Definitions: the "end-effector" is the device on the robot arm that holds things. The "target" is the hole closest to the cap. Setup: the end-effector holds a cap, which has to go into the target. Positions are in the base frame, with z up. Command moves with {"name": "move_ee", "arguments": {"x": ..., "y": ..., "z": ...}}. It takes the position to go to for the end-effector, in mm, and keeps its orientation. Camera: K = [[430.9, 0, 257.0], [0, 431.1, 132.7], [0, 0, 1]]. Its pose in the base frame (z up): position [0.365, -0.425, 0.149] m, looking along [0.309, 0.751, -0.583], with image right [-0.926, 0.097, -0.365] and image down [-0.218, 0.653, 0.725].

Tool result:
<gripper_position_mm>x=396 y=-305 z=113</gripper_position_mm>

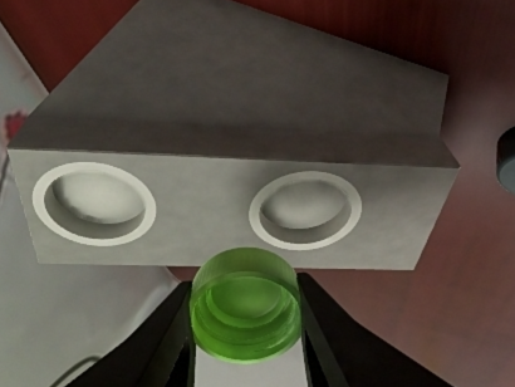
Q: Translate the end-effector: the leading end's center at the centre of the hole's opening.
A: {"name": "move_ee", "arguments": {"x": 389, "y": -295, "z": 79}}
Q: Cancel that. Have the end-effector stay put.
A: {"name": "move_ee", "arguments": {"x": 396, "y": -305, "z": 113}}
